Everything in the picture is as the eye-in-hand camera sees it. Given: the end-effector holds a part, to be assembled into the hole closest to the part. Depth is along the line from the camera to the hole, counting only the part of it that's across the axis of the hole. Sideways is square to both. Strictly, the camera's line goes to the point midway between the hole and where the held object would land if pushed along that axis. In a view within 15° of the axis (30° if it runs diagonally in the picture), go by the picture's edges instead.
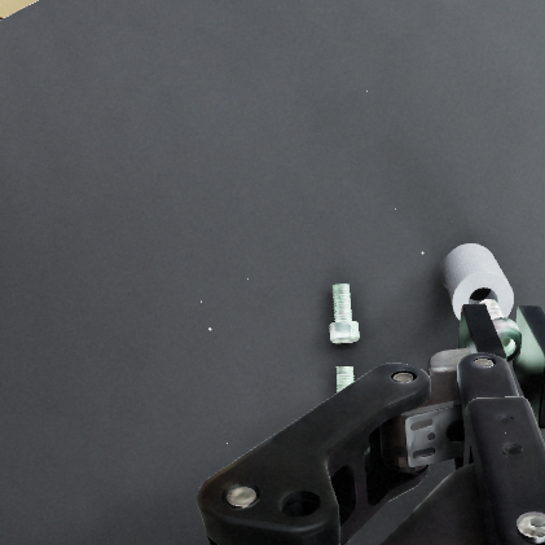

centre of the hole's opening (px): [483, 301]
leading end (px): [487, 309]
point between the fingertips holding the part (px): [497, 334]
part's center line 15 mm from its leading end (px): [497, 332]
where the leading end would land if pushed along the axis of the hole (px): [481, 295]
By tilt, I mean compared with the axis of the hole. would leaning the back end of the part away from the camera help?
no
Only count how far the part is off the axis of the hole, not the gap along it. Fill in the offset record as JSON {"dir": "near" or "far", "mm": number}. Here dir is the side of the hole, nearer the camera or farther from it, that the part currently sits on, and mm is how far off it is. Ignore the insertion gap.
{"dir": "near", "mm": 2}
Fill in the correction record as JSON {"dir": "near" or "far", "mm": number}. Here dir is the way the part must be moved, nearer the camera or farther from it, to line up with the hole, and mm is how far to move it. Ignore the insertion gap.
{"dir": "far", "mm": 2}
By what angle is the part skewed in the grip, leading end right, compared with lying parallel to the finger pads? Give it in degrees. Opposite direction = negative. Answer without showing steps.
-4
